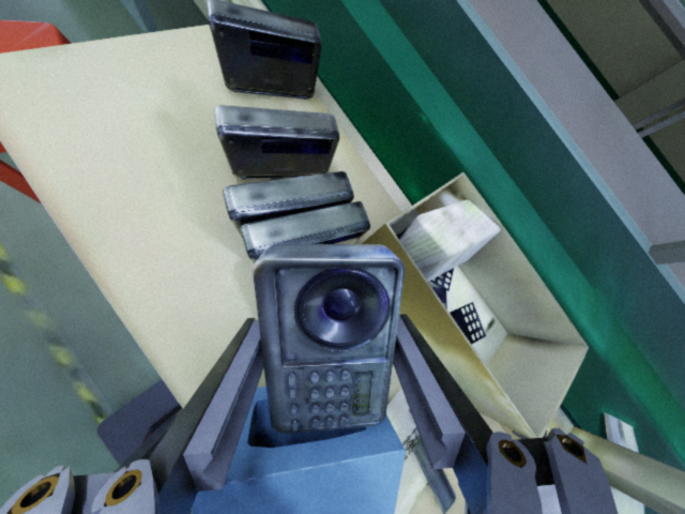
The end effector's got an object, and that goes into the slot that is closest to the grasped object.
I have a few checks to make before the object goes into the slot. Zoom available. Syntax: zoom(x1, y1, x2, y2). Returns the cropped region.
zoom(110, 140, 470, 500)
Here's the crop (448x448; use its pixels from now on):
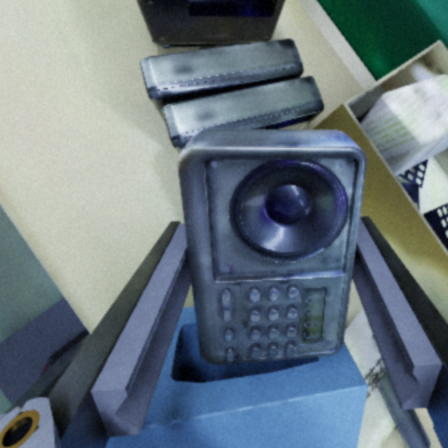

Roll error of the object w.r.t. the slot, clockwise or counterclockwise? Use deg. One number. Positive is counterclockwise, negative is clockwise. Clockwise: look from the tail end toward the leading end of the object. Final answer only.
-9

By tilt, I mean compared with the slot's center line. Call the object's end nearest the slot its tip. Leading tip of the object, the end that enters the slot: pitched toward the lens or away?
Away

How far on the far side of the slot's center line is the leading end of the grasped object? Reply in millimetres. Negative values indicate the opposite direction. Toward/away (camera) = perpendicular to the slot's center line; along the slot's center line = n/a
+1

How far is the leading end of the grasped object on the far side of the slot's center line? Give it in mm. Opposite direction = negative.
+1

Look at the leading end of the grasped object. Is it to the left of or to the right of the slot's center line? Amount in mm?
right, 12 mm

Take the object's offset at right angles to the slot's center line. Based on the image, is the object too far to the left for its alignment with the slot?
No

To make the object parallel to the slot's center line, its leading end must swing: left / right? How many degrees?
left, 6 deg
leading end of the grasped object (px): (272, 334)
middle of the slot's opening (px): (248, 343)
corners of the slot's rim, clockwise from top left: (180, 324), (302, 313), (322, 364), (167, 388)
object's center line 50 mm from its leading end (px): (273, 258)
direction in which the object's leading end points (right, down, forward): [-0.03, 0.95, 0.30]
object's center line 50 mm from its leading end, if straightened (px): (284, 246)
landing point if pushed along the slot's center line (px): (271, 344)
